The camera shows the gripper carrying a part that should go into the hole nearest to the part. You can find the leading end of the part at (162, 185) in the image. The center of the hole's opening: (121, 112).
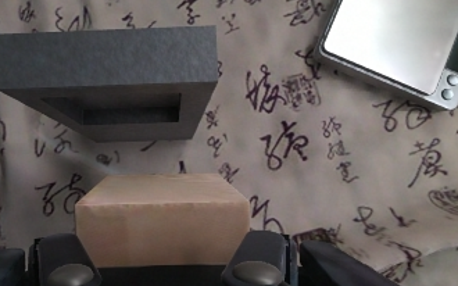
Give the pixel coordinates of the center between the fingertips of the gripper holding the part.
(163, 239)
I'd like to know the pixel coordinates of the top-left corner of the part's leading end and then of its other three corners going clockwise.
(72, 204), (106, 175), (218, 172), (250, 200)
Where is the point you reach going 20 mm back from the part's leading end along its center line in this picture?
(163, 229)
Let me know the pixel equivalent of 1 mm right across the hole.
1.9
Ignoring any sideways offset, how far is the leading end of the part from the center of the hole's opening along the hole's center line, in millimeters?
38.7 mm
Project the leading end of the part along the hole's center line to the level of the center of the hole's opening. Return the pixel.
(159, 98)
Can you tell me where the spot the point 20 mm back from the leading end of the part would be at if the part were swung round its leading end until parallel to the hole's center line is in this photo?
(163, 231)
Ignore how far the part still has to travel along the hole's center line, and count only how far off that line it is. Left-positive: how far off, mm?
-18.4 mm
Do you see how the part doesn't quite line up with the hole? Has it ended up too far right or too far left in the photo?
It's ended up too far right.
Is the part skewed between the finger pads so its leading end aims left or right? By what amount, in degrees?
0.3° left
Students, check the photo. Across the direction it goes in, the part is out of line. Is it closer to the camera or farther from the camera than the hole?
Closer
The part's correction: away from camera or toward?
Away from the camera.
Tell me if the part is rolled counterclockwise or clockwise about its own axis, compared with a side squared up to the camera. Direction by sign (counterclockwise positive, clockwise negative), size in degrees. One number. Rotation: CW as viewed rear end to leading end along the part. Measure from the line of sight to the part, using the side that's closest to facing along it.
0.4
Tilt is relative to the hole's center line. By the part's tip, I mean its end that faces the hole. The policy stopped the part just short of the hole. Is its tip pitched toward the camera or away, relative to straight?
Its tip is pitched toward the camera.
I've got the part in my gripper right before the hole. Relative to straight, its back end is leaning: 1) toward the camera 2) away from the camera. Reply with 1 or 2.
2
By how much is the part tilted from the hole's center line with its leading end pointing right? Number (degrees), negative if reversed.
-0.3
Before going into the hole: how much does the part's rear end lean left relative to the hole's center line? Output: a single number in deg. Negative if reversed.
-0.3
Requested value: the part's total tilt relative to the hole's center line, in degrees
11.1
